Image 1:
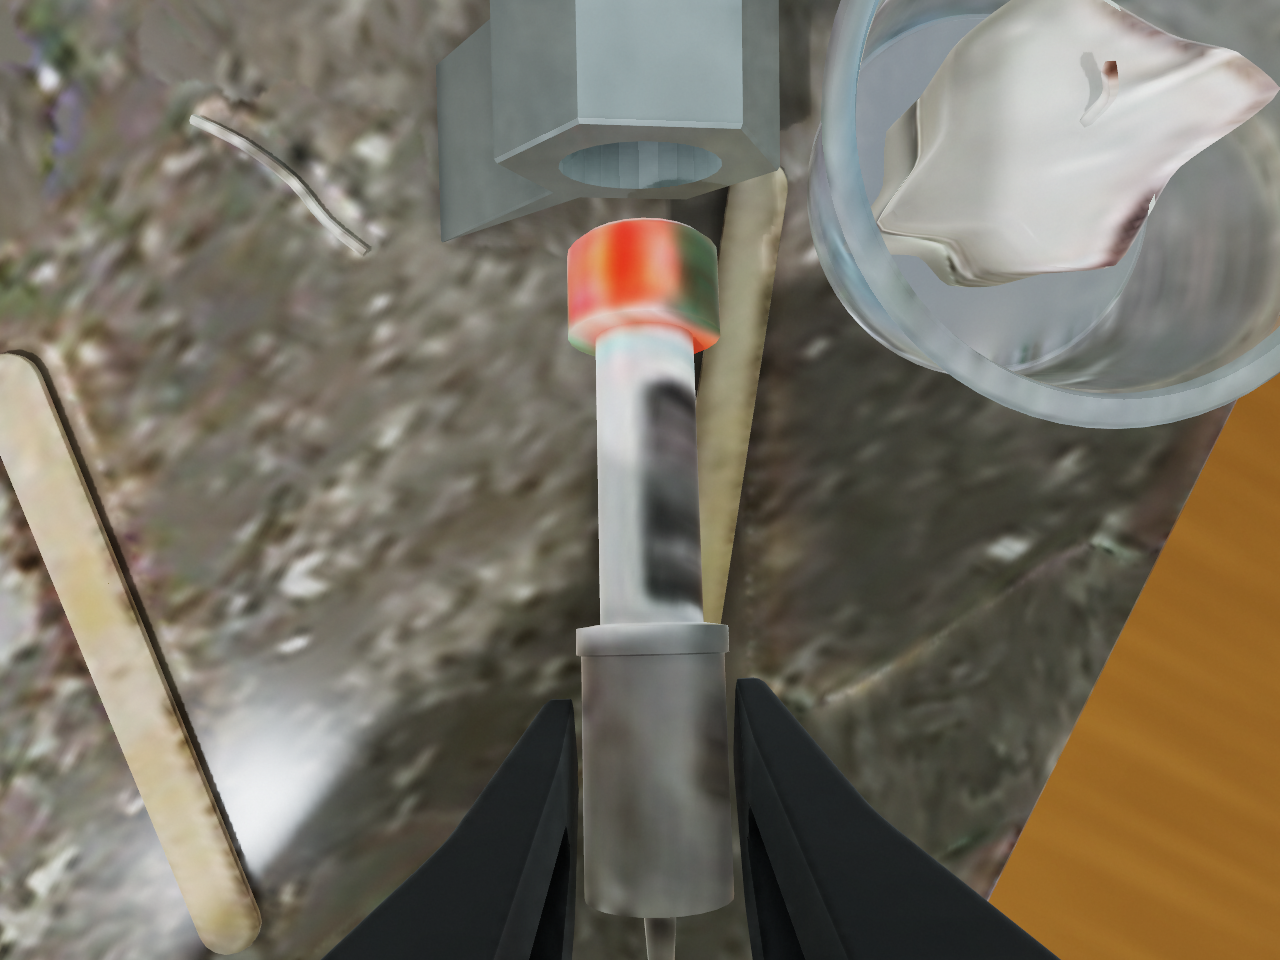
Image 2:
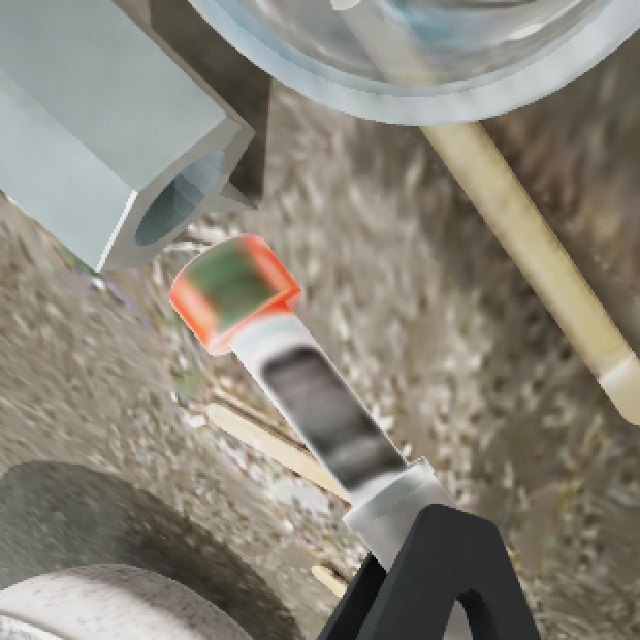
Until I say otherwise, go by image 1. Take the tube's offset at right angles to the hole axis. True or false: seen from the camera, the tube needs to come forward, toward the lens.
False
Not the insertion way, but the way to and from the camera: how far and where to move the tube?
6.2 mm farther from the camera
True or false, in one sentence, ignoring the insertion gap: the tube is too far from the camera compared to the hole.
False, it is not too far from the camera.
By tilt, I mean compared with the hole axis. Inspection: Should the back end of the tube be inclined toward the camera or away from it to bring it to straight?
The back end should be inclined 14° away from the camera.
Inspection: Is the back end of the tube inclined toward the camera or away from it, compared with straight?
The back end is inclined 14° toward the camera.
